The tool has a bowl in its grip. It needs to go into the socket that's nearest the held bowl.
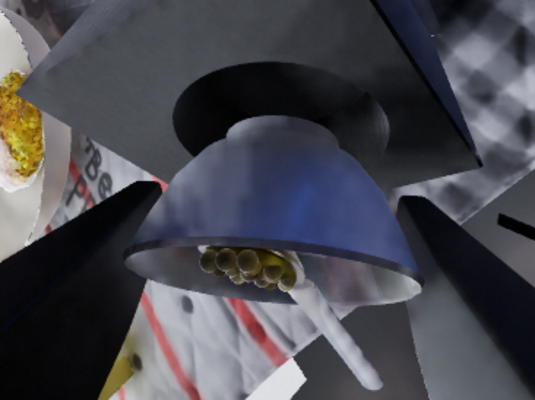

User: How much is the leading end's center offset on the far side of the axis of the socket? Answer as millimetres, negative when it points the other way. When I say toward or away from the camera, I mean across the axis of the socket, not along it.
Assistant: -2.4
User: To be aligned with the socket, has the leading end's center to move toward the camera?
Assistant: no
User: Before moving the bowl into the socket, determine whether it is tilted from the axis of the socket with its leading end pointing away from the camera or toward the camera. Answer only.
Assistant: toward
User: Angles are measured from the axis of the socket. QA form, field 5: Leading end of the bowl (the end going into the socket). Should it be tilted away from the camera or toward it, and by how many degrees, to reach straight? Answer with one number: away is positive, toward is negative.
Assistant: 5.9°
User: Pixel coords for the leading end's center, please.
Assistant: x=281, y=144
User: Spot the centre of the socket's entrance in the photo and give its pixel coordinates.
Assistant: x=279, y=137
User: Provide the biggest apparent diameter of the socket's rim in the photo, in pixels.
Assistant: 217 px
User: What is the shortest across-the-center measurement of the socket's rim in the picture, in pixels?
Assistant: 125 px
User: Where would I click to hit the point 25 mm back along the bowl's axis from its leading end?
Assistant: x=267, y=328
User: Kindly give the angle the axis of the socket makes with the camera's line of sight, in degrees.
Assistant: 57.7°
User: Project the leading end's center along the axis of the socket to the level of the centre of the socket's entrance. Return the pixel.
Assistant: x=283, y=130
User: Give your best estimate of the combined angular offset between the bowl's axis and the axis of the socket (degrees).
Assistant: 5.9°
